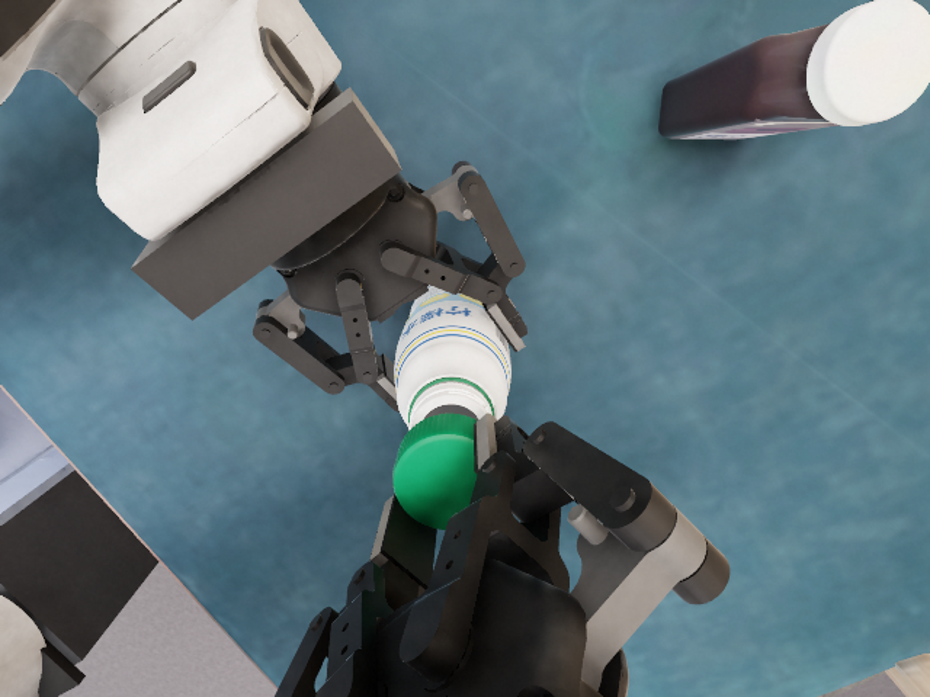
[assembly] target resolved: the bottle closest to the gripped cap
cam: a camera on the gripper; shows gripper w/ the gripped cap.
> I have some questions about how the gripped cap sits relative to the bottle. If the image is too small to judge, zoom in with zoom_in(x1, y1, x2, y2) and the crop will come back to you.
zoom_in(390, 350, 550, 510)
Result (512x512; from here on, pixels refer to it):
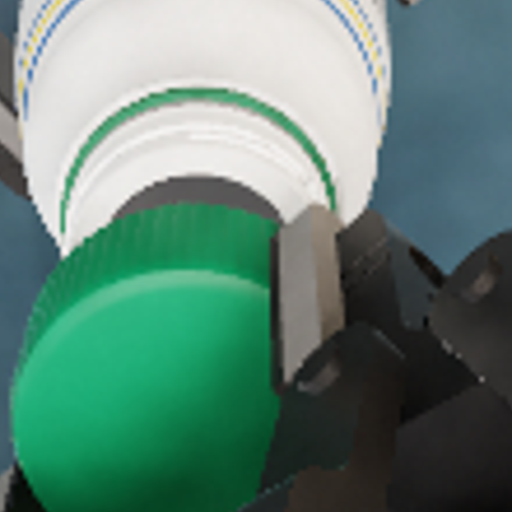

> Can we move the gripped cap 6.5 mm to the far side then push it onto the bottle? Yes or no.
No. That move goes the wrong way. Swing the gripped cap's tail end 2 degrees right, pivoting on its leading end. Move the gripped cap 6.5 mm to the near side. Then push it straight on.
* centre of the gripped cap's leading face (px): (195, 357)
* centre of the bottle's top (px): (197, 268)
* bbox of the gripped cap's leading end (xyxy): [25, 201, 365, 504]
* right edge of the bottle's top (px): (332, 270)
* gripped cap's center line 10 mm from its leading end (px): (191, 399)
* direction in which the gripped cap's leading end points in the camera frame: [0.03, -0.30, 0.95]
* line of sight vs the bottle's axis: 26 degrees
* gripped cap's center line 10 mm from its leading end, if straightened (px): (194, 399)
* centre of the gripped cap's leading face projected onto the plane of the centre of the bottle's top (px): (196, 313)
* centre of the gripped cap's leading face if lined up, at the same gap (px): (196, 309)
